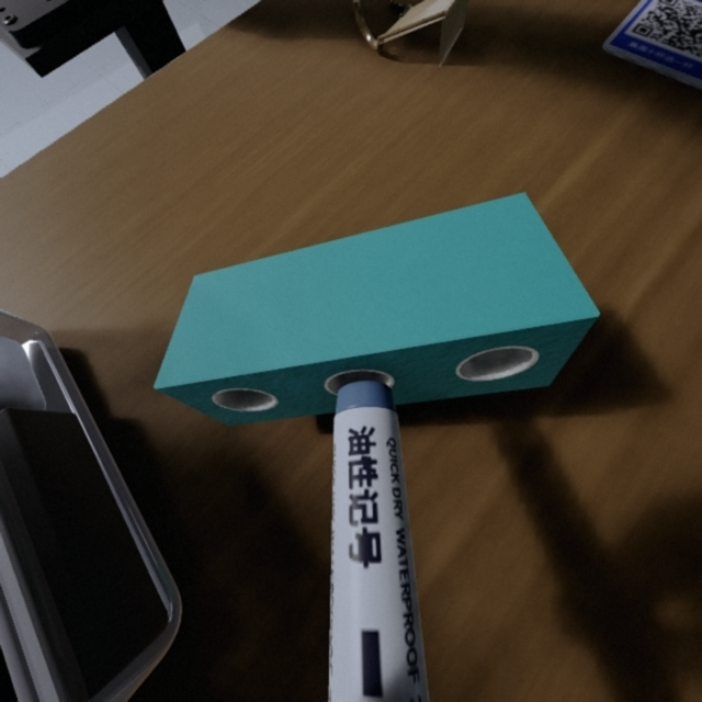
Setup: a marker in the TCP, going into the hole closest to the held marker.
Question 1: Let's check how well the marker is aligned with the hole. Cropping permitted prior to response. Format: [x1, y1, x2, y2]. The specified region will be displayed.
[180, 250, 580, 650]
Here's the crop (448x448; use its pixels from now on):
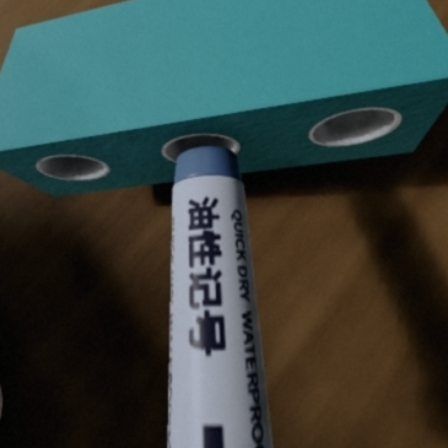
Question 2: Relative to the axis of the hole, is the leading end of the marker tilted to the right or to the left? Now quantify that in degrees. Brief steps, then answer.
Leading end at (206, 157)
30 mm back along its center line: (213, 290)
If it were straight, that would be at (214, 290)
The difference has a component of 1.0 px to the left
At about 4.87 px/mm, that's 1.0 / 4.87 = 0.2 mm
Its rear end leans asin(0.2 / 30) = 0° that way
Final answer: 0 degrees
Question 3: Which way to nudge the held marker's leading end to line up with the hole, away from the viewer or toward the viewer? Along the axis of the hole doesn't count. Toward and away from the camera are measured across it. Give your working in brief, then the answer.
Leading end at (206, 157), hole at (200, 150)
Gap along the axis ≈ 3.7 mm
Pushed straight in, it lands at (206, 144)
Its miss has a component of 6.1 px toward the viewer
Scale that way ≈ 1.67 px/mm
Offset = 6.1 / 1.67 = 3.7 mm
Final answer: Away
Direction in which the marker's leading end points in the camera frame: [-0.02, -0.84, 0.54]
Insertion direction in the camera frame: [-0.03, -0.84, 0.53]
